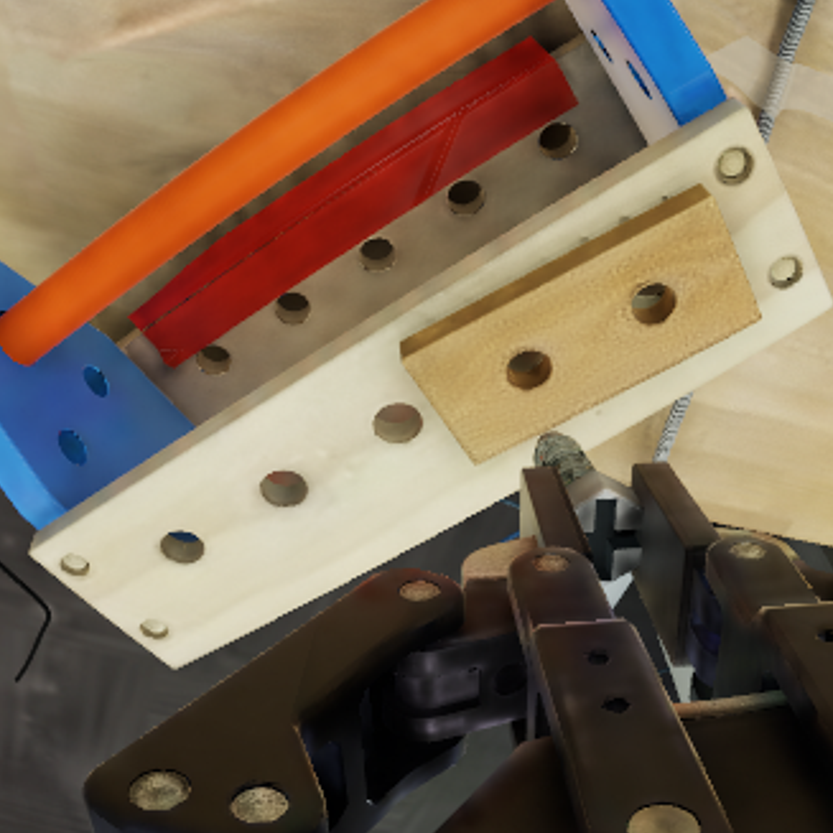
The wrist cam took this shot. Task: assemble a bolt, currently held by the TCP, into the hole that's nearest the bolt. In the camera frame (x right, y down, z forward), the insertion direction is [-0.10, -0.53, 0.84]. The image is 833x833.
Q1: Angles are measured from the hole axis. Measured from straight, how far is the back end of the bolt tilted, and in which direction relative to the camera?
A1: 18°, toward the camera
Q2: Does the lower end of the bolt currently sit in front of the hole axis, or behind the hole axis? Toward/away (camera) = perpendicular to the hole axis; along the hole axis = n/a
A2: in front
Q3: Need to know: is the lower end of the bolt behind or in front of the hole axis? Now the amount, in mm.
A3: in front, 2.9 mm
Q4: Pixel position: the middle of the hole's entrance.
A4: [529, 370]
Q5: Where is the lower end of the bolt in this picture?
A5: [551, 445]
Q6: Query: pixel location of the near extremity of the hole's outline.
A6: [523, 352]
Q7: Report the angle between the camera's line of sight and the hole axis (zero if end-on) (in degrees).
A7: 35 degrees
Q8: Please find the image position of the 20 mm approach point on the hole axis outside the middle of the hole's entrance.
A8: [544, 415]
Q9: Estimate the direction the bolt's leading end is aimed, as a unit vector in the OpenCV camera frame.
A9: [-0.08, -0.24, 0.97]
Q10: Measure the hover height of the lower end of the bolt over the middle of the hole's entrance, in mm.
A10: 35.2 mm
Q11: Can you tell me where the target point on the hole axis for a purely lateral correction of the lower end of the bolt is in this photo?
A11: [556, 453]
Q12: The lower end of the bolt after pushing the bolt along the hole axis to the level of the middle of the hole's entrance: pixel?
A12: [524, 362]
